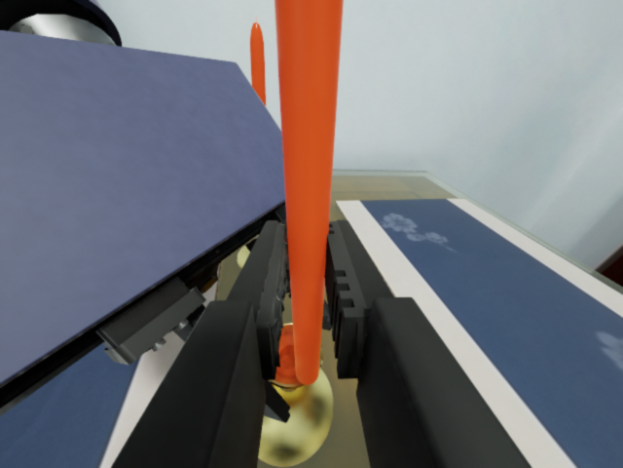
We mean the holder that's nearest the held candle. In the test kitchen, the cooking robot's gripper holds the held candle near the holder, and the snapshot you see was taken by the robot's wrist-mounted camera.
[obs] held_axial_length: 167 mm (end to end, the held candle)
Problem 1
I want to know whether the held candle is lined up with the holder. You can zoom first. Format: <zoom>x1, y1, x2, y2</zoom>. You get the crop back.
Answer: <zoom>210, 258, 420, 468</zoom>
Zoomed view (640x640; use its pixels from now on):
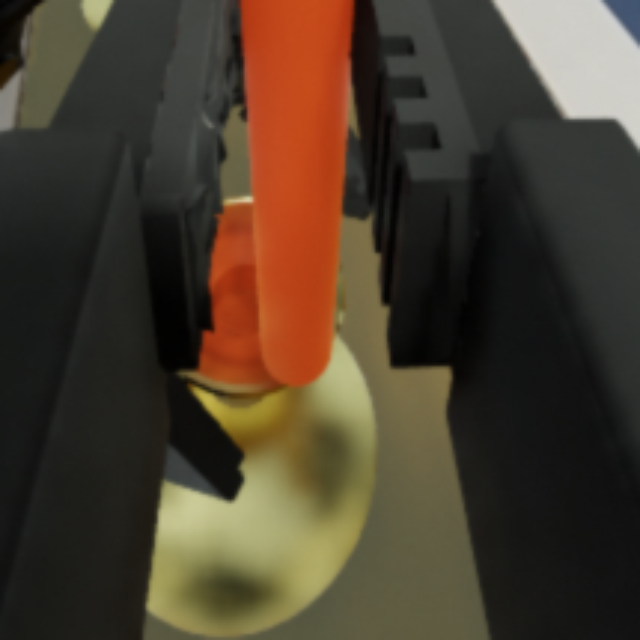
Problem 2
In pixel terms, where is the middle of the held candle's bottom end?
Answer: [296, 349]
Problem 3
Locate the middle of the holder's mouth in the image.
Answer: [246, 283]
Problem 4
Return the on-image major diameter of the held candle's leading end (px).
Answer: 77
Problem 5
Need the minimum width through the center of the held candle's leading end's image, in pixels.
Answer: 70
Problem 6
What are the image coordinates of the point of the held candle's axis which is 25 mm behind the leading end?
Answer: [297, 272]
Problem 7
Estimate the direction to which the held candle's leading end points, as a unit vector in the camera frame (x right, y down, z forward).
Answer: [-0.01, 0.80, 0.59]
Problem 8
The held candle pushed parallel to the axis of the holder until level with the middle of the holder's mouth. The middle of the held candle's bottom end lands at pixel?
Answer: [296, 350]
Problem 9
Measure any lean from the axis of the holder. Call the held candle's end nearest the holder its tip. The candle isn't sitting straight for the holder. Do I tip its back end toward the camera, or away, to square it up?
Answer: Away
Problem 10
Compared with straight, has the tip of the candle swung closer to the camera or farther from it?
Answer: farther
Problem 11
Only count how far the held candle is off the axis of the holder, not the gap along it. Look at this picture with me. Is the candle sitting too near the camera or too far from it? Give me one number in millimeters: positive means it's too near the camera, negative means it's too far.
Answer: +10.0 mm
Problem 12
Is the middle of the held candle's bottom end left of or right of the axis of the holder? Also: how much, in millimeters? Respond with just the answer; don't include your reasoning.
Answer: 9.8 mm right
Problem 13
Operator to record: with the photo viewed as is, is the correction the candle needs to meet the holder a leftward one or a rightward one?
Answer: Leftward
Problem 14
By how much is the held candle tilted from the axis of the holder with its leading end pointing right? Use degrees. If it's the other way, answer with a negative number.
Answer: 4.3
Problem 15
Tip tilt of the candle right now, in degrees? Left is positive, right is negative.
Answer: -4.3°
